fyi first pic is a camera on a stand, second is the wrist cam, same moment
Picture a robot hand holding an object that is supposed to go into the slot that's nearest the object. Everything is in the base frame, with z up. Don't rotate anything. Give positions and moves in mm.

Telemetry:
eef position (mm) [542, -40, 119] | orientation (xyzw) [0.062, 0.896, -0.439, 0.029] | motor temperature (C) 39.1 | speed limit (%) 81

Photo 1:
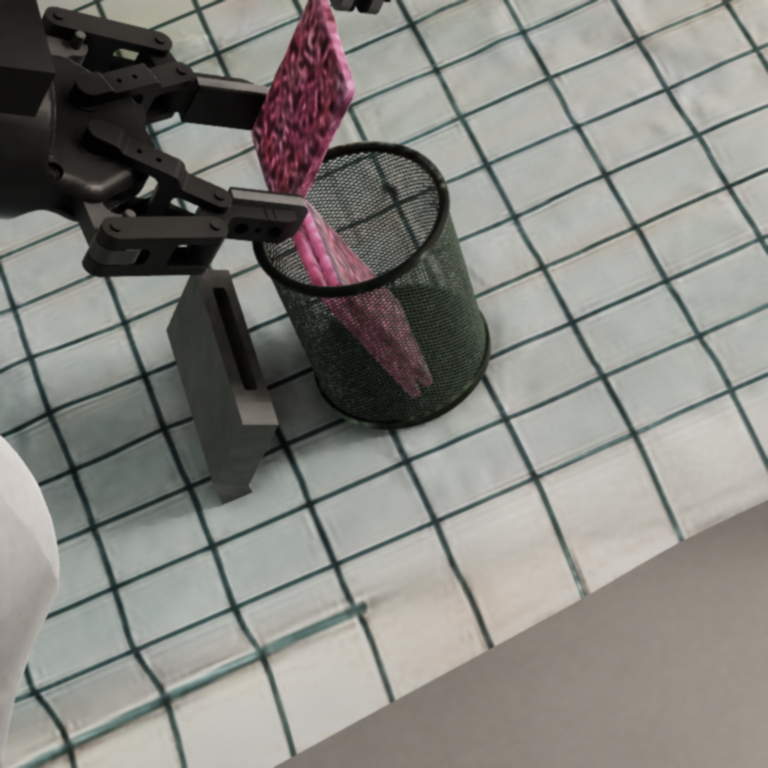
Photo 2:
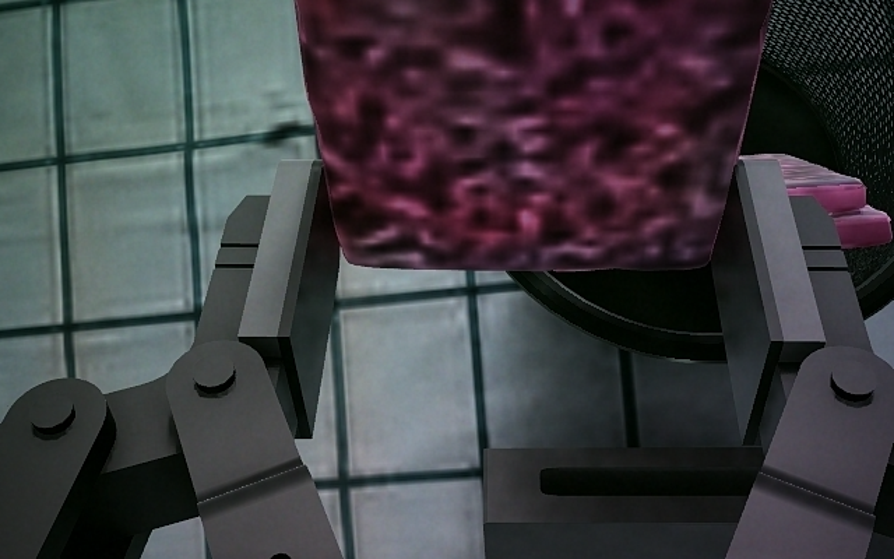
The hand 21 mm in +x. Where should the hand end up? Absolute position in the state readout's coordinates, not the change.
[563, -40, 119]
